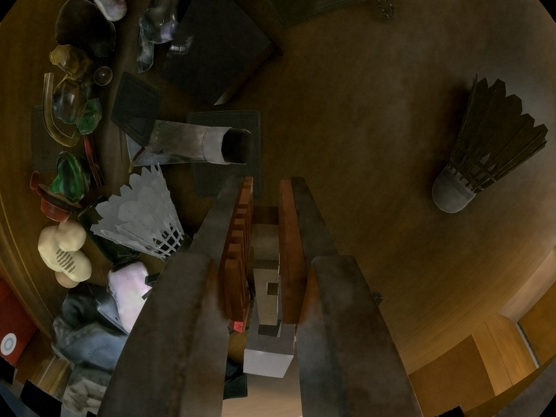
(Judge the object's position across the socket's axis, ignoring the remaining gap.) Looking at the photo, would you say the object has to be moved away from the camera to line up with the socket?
Yes
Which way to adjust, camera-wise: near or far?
Far.
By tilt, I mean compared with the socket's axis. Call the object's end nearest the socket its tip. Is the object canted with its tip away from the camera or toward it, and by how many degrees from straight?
Tip away from the camera, 9°
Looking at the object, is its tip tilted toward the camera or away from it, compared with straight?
away
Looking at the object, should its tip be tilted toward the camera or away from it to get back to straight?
toward
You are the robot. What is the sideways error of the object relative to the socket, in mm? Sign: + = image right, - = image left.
-1.6 mm
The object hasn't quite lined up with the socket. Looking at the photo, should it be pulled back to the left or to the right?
It should be pulled back to the right.
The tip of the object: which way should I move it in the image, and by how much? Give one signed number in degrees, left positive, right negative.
5°
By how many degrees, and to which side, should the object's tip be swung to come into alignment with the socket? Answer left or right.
5 degrees, left
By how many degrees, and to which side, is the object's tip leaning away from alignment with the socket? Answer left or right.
5 degrees, right
